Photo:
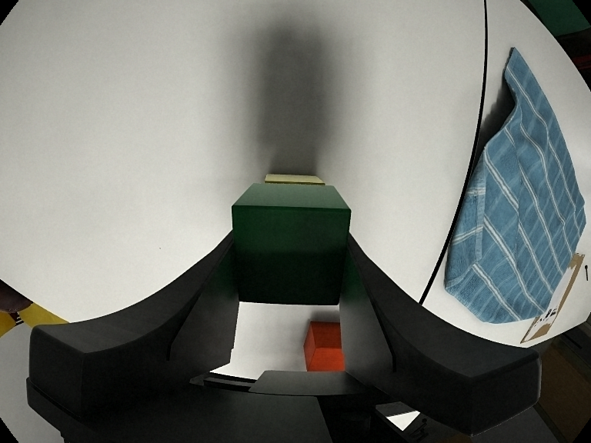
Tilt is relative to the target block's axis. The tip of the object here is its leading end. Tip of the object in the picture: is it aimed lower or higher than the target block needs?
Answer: higher
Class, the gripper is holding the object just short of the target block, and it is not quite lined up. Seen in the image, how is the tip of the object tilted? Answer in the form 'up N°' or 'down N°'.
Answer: up 2°
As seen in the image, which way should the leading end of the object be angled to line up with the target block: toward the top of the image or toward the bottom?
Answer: bottom
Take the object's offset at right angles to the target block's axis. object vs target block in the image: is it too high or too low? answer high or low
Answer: high
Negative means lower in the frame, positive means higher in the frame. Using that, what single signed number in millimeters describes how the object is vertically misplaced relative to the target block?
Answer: +6 mm
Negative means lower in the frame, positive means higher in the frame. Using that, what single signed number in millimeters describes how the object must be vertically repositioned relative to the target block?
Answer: -6 mm
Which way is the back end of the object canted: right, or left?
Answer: It's canted left.
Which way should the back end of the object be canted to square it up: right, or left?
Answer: It should be canted right.
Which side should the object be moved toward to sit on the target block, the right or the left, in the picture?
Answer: right
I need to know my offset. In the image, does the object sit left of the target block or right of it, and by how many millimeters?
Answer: Left of it, 4 mm
